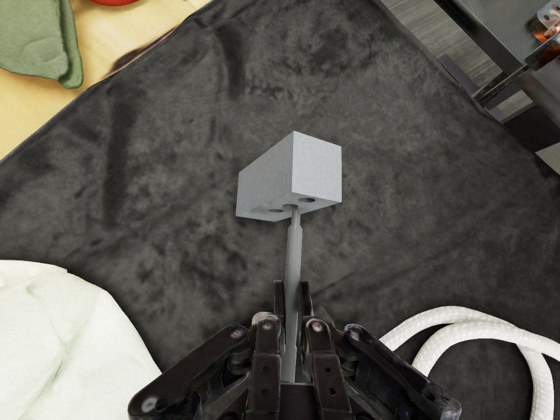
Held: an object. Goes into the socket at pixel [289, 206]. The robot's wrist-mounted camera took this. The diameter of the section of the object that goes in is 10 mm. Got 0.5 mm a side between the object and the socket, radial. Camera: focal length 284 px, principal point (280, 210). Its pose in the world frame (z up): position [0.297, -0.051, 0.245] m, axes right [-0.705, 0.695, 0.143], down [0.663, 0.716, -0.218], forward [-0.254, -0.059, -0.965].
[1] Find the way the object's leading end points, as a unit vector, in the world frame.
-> [-0.70, -0.68, 0.23]
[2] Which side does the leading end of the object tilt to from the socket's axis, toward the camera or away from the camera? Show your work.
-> If it were straight, the object would be seen about 77° from end-on
It's seen about 90° from end-on
Its rear end leans 90 - 77 = 13° away from the camera, so its leading end points toward the camera
Final answer: Toward
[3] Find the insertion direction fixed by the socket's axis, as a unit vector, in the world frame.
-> [-0.73, -0.68, 0.00]
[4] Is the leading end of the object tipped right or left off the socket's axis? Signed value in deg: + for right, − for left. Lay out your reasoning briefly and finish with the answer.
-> Leading end at (296, 209)
50 mm back along its center line: (292, 282)
If it were straight, that would be at (294, 284)
The difference has a component of 1.8 px left
At about 1.49 px/mm, that's 1.8 / 1.49 = 1.2 mm
Its rear end leans asin(1.2 / 50) = 1° that way, so its leading end points right
Final answer: 1
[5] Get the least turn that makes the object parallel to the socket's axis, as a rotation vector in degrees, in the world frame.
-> [9, -10, -1]
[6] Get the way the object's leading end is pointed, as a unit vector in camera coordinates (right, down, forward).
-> [0.06, -1.00, -0.01]
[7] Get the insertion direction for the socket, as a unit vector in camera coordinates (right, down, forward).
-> [0.04, -0.97, 0.23]
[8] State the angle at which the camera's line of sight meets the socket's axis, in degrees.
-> 76 degrees
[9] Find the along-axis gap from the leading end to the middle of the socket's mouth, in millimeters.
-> 1.3 mm
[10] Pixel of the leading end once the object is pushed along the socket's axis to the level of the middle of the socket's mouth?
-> (296, 208)
